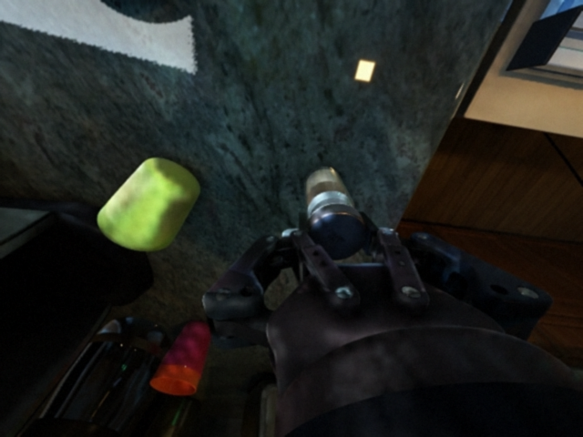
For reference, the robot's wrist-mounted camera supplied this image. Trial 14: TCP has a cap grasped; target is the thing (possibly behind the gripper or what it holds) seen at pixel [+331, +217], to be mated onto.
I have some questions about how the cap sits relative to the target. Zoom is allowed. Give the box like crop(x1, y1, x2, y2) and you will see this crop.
crop(300, 160, 400, 260)
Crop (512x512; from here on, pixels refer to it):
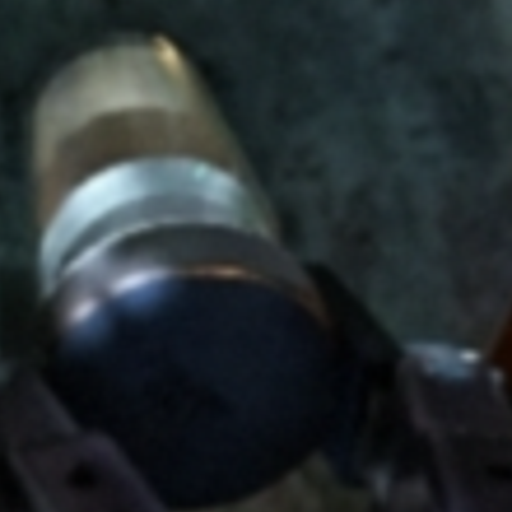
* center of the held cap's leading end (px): (173, 346)
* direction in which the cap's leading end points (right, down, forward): [0.03, -0.49, 0.87]
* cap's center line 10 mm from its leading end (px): (184, 382)
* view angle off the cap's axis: 34 deg
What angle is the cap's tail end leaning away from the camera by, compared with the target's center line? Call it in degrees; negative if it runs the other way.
-2
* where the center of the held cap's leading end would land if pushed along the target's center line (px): (162, 306)
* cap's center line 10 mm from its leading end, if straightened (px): (184, 384)
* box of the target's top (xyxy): [43, 187, 284, 390]
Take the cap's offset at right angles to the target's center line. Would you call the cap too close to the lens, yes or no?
No
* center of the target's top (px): (162, 295)
